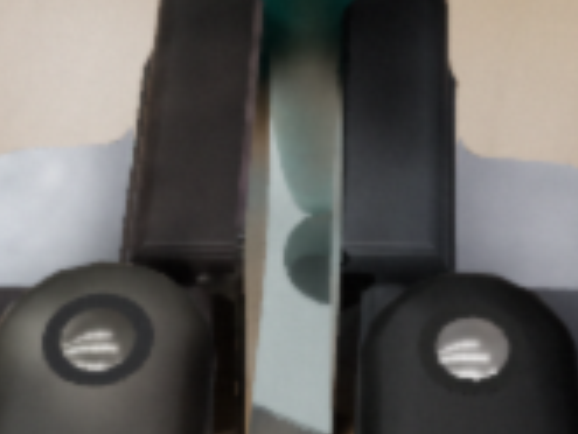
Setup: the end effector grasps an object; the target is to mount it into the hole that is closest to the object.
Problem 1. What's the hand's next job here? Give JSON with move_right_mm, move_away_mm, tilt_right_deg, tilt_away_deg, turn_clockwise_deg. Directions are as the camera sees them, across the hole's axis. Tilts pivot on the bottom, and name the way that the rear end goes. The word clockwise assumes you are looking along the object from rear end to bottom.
{"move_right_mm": 4.5, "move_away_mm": -4.1, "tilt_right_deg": 2, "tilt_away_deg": 16, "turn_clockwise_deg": 0}
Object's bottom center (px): (315, 191)
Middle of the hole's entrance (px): (332, 257)
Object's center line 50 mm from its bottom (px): (313, 133)
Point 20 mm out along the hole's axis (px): (352, 199)
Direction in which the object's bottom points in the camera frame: [-0.06, 0.28, 0.96]
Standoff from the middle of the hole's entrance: 8.7 mm
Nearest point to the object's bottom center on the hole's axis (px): (340, 232)
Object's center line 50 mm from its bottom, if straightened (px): (369, 12)
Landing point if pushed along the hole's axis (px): (308, 217)
